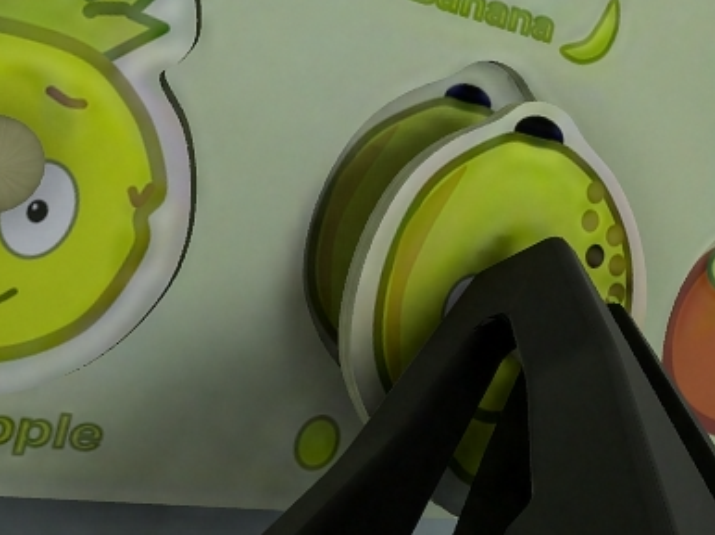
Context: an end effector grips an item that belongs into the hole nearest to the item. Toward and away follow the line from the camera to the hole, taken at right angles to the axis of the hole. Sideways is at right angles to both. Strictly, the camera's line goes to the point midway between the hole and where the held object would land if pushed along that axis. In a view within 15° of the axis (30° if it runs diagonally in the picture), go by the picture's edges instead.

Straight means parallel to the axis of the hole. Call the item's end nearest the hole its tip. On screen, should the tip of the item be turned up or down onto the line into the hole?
up
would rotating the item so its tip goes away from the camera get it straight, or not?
yes
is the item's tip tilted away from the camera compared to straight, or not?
no
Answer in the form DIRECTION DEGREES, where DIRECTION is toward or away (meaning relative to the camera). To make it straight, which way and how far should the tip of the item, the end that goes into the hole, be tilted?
away 2
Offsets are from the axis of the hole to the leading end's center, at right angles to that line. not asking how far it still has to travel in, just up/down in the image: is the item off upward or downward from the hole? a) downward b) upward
a
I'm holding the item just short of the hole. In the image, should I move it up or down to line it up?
up
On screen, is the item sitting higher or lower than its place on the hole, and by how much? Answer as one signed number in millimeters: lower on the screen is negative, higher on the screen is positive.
-5.7 mm
